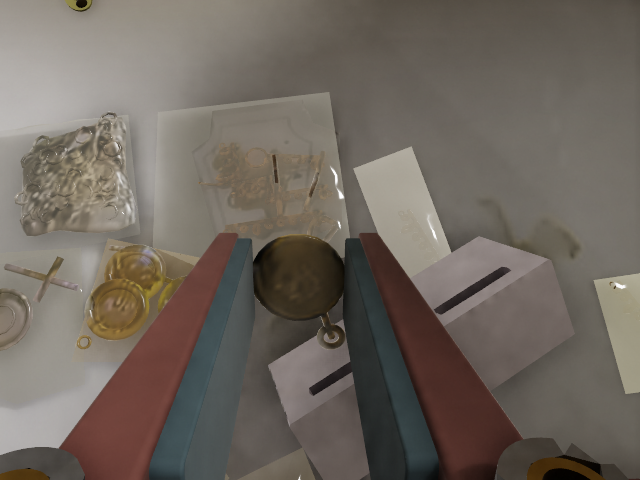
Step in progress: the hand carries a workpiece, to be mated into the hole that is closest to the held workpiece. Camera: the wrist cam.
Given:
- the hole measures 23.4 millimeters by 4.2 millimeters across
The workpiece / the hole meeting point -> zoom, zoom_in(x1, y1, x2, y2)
zoom_in(210, 150, 540, 480)
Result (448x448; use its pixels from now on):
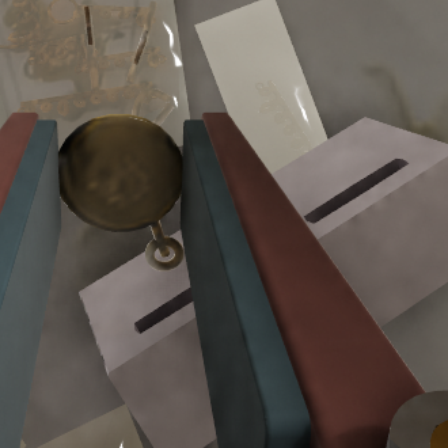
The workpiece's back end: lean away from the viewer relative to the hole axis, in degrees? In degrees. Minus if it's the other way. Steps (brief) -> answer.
Leading end at (172, 268)
30 mm back along its center line: (94, 128)
If it were straight, that would be at (93, 124)
The difference has a component of 3.8 px toward the viewer
At about 1.79 px/mm, that's 3.8 / 1.79 = 2.1 mm
Its back end leans asin(2.1 / 30) = 4° that way, so its leading end points away from the viewer
So: -4
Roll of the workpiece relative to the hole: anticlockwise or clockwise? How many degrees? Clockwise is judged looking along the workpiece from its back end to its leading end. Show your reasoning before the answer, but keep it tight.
Across its leading end, its midline runs from (158, 274) to (186, 262)
Matched to the hole, that would run from (159, 276) to (185, 260)
So it's rolled about 17° clockwise
So: Clockwise, 17°
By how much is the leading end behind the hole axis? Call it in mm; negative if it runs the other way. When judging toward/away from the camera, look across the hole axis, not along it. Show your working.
Leading end at (172, 268), hole at (189, 295)
Gap along the axis ≈ 8.5 mm
Pushed straight in, it lands at (192, 304)
Its miss has a component of 9.3 px toward the viewer
Scale that way ≈ 3.27 px/mm
Offset = 9.3 / 3.27 = 2.8 mm
So: -2.8
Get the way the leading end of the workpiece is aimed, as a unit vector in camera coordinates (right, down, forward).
[0.42, 0.82, 0.38]
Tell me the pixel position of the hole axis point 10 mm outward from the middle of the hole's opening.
(166, 253)
